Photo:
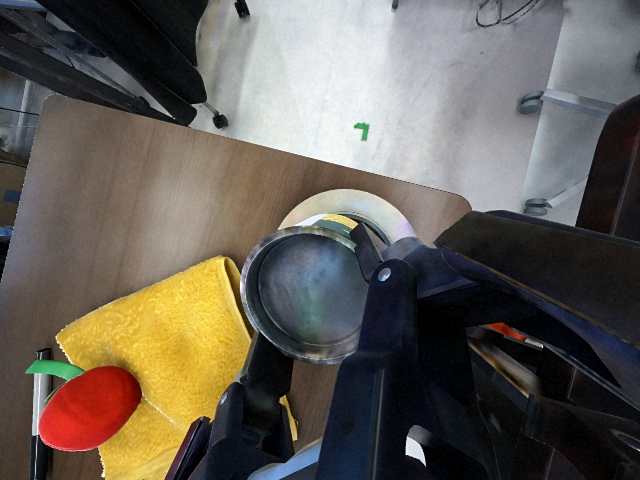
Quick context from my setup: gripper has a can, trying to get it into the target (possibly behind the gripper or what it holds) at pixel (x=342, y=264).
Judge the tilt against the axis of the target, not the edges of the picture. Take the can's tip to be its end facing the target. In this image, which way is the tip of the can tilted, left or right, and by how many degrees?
Right, 4 degrees

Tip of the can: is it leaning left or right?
Right.

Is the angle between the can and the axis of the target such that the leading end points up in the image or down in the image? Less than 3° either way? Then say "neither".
up

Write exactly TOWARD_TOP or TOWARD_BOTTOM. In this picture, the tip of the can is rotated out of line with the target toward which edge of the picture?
TOWARD_TOP

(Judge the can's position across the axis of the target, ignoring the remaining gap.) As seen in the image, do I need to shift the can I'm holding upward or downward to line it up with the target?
downward

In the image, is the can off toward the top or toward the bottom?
Top

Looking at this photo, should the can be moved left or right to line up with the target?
It should be moved right.
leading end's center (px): (329, 259)
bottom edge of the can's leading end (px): (331, 300)
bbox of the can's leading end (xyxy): [286, 213, 376, 300]
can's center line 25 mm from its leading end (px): (322, 273)
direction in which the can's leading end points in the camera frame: [0.20, -0.24, 0.95]

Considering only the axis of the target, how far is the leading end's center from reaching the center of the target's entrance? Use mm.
Can't tell exactly from nearly end-on: roughly 1 to 17 mm. A side view would help.
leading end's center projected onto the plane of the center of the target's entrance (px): (330, 257)
